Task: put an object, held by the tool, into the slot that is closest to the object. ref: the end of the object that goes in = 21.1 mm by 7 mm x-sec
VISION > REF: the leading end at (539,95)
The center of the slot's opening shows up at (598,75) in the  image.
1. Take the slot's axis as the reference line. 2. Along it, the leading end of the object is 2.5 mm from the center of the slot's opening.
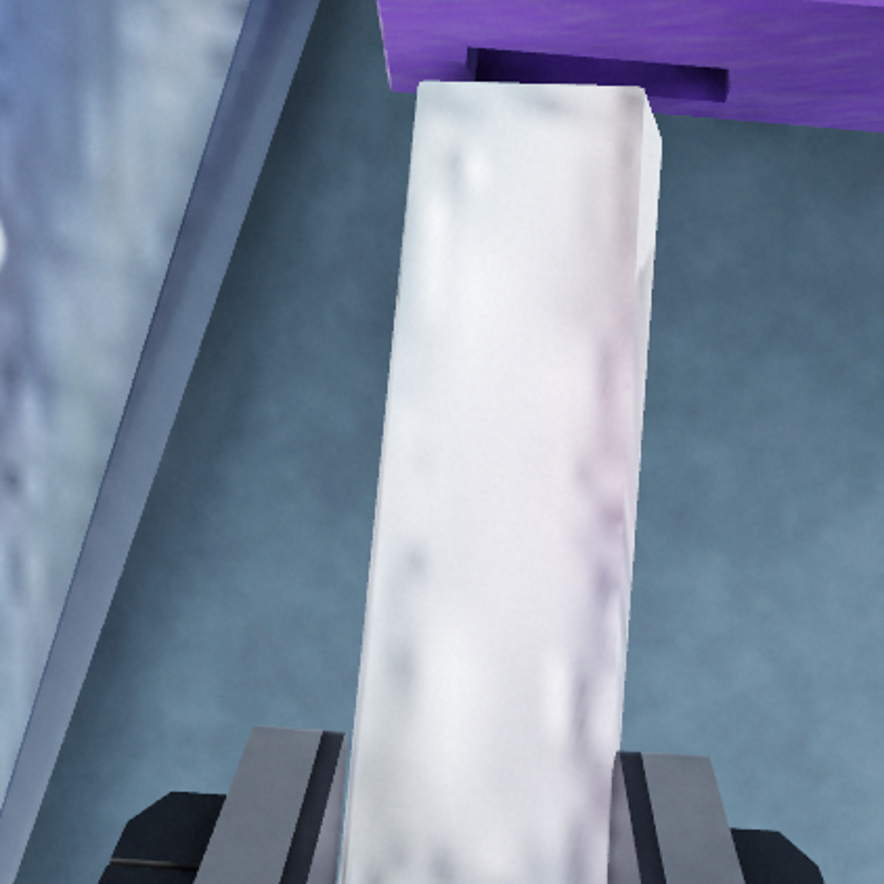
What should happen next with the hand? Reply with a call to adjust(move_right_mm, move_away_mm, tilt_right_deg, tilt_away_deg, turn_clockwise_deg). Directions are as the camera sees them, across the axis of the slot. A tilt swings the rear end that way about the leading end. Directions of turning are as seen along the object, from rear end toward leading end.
adjust(5.0, 0.7, 0, 1, 8)
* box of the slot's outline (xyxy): [466, 47, 729, 102]
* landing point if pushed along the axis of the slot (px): (541,68)
